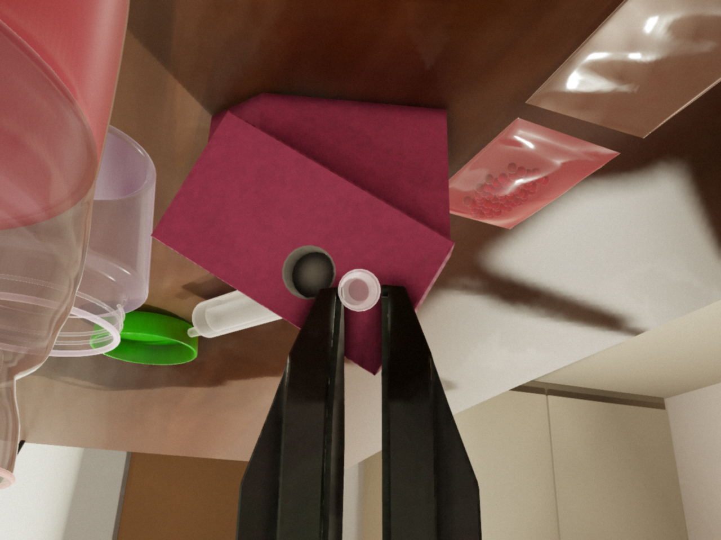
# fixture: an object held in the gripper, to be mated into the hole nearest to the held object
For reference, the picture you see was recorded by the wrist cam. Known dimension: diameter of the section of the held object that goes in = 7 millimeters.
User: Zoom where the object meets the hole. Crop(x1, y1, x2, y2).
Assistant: crop(200, 170, 450, 420)
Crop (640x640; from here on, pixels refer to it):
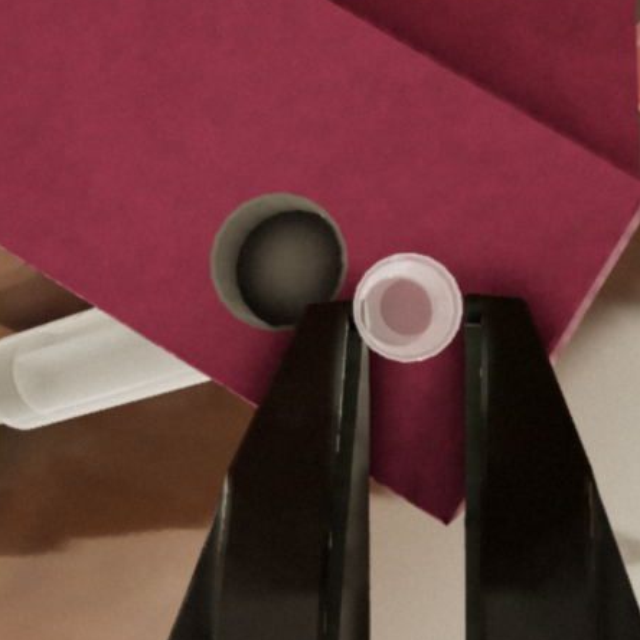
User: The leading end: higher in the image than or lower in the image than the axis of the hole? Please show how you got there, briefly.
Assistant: Leading end at (397, 311), hole at (278, 261)
Gap along the axis ≈ 1.6 mm
Pushed straight in, it lands at (399, 312)
Its miss has a component of 51.4 px toward the bottom of the picture
Scale that way ≈ 11.58 px/mm
Offset = 51.4 / 11.58 = 4.4 mm
Answer: lower
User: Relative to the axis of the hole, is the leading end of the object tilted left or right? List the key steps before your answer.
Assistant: Leading end at (397, 311)
10 mm back along its center line: (404, 308)
If it were straight, that would be at (383, 304)
The difference has a component of 21.3 px right
At about 12.64 px/mm, that's 21.3 / 12.64 = 1.7 mm
Its tail end leans asin(1.7 / 10) = 10° that way, so its leading end points left
Answer: left
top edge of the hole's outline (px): (278, 197)
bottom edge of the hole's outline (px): (278, 326)
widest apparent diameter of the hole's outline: 130 px
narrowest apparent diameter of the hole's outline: 125 px
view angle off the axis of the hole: 11°
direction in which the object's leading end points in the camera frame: [-0.07, 0.06, 1.00]
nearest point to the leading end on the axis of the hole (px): (275, 260)
